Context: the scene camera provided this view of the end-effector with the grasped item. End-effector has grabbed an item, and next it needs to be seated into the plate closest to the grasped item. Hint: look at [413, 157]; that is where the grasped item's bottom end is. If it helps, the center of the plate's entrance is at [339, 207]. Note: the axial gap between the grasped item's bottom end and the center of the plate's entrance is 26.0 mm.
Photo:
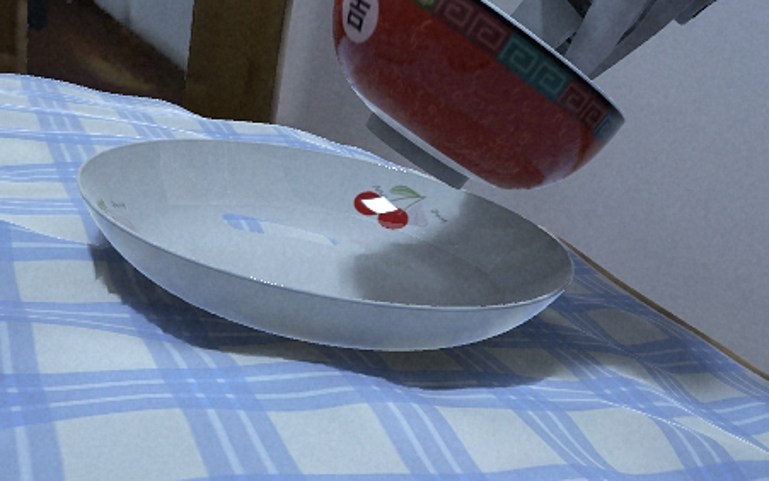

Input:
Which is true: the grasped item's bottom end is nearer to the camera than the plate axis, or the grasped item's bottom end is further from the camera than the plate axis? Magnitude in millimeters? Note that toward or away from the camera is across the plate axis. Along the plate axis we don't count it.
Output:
Unclear from this view: somewhere between 9 mm nearer and 1 mm further. I'd look again from closer, or from another side.
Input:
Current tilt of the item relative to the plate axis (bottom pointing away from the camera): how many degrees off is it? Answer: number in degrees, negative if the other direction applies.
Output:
-5
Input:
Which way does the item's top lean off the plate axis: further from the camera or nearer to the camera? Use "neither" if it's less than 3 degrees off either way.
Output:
further
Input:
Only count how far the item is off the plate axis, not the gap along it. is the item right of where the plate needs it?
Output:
yes
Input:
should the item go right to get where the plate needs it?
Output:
no
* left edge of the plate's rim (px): [97, 155]
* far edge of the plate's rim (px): [355, 158]
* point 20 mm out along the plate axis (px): [348, 157]
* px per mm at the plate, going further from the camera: 0.7
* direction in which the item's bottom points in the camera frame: [-0.56, 0.79, 0.26]
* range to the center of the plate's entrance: 32.5 cm
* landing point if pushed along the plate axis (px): [399, 222]
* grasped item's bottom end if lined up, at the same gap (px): [351, 141]
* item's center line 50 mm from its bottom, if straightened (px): [443, 19]
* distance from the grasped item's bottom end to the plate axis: 25 mm
